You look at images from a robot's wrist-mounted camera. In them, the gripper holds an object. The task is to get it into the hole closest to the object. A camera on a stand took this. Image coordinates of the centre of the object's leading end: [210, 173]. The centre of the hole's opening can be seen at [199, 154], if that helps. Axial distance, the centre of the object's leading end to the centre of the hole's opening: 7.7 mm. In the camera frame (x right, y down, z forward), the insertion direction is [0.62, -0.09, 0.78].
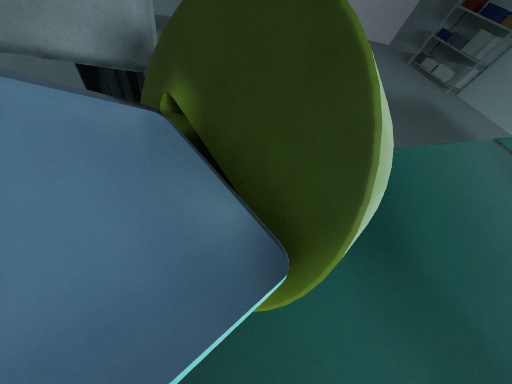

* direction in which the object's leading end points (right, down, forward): [0.60, -0.10, 0.79]
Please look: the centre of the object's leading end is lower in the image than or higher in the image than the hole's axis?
lower
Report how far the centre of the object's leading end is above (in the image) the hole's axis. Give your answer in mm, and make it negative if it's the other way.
-7
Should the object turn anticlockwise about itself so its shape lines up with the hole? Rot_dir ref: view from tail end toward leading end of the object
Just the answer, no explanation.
no
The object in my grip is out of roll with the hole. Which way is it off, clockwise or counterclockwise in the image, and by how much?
Counterclockwise, by 8°.
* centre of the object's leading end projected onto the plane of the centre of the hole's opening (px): [227, 173]
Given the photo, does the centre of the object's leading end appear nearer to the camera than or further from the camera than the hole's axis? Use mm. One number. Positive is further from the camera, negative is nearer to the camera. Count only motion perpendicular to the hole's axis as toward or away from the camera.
-16
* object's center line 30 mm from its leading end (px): [93, 176]
